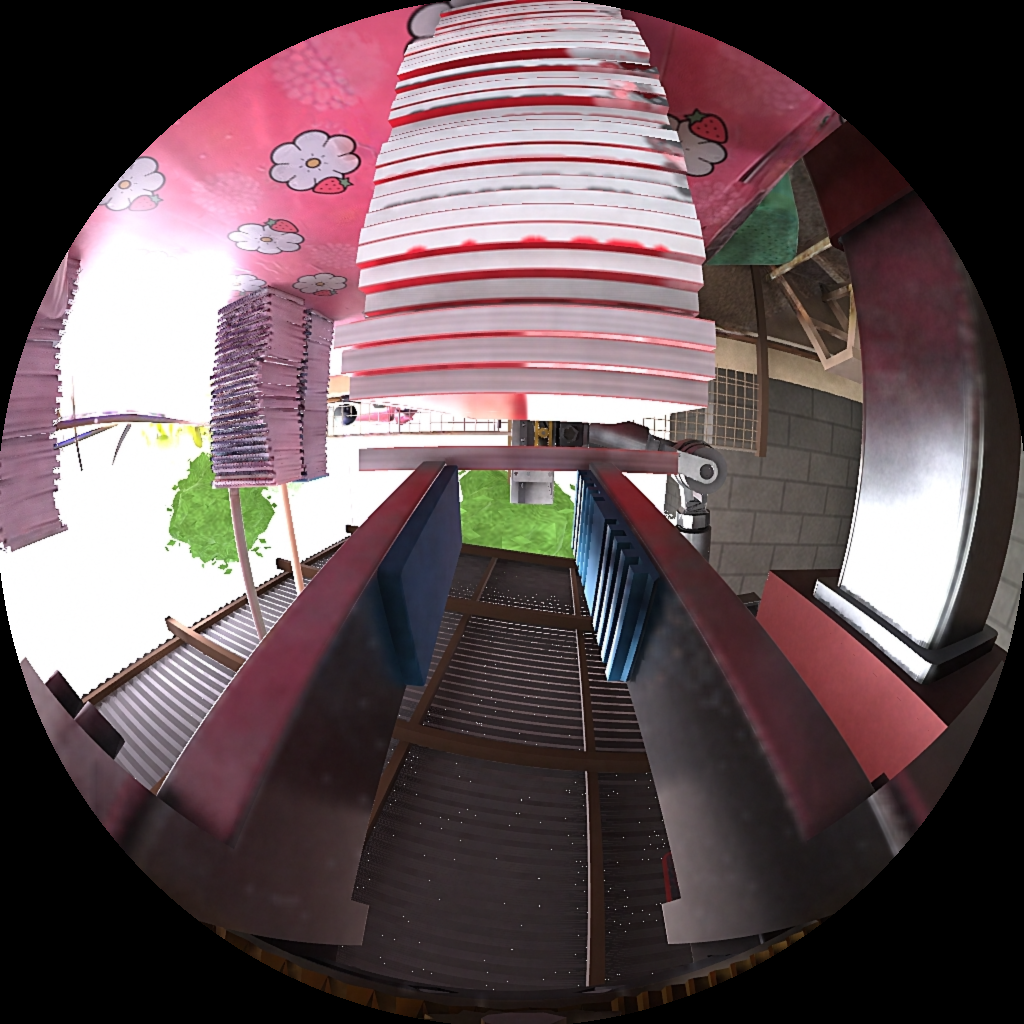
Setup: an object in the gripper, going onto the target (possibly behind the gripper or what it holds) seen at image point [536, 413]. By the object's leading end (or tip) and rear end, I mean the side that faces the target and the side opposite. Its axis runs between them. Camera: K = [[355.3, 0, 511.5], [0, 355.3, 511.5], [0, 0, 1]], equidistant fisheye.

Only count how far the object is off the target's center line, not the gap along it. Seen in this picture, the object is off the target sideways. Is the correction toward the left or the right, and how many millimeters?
Toward the right, 7.5 mm
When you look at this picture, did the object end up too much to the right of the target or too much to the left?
left
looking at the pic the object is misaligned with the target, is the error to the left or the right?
to the left
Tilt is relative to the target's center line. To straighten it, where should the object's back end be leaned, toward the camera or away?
It should be leaned away from the camera.
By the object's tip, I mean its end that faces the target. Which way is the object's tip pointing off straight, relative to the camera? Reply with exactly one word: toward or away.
away
